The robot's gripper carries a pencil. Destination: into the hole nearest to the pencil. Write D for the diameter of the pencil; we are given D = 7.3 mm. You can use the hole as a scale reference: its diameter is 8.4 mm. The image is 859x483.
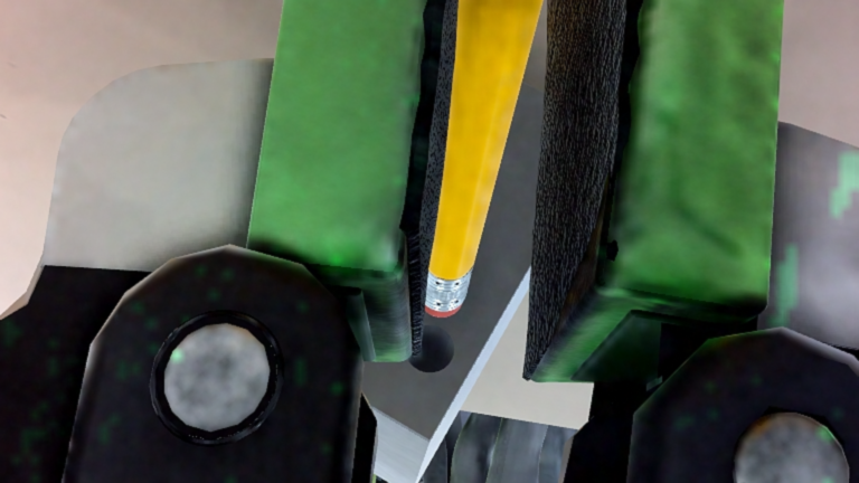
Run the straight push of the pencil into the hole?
No. Move the pencil 2.0 mm nearer to the camera. Then push it straight in.
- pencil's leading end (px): (440, 299)
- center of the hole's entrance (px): (429, 348)
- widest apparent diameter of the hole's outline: 50 px
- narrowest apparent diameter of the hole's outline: 47 px
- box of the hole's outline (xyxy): [404, 325, 454, 372]
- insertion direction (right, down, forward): [-0.08, 0.41, 0.91]
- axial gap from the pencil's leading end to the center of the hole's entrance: 18.5 mm
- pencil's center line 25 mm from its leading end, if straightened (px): (457, 230)
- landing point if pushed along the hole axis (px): (431, 337)
